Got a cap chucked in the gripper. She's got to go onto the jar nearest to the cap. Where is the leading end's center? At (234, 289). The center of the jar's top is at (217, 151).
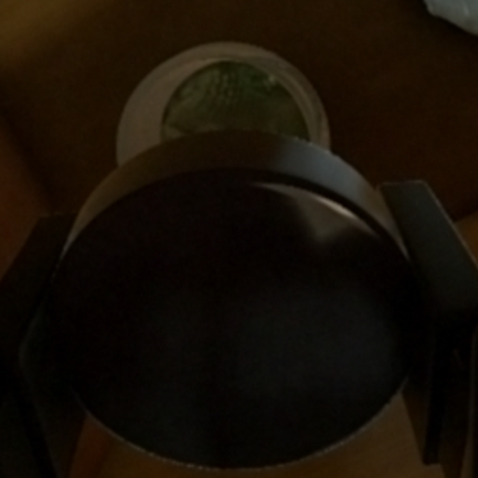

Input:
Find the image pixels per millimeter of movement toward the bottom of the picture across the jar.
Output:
5.4
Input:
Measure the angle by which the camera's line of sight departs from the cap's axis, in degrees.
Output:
34°
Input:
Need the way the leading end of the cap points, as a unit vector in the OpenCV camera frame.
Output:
[0.02, -0.58, 0.81]
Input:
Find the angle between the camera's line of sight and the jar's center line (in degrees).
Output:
9°
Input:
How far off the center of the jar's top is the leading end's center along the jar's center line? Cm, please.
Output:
Unclear when looking along the axis: roughly 3.00 to 4.30 cm. A side view would settle it.
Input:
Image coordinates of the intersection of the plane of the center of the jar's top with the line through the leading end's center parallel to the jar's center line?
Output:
(255, 223)
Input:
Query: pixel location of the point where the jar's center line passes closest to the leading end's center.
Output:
(178, 185)
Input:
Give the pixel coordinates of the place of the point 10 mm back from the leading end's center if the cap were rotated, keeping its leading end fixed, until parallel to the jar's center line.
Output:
(226, 316)
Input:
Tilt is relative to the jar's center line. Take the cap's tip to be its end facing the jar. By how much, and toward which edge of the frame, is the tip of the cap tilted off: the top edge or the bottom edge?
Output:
16° toward the top edge
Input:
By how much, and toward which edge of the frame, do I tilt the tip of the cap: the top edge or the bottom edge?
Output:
16° toward the bottom edge
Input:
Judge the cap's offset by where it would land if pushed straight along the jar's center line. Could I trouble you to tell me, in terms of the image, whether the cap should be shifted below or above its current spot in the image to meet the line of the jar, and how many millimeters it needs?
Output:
Above, 13.4 mm
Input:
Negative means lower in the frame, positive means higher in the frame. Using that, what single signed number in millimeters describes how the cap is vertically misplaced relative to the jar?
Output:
-13.4 mm
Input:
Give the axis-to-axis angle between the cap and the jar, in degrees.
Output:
17°
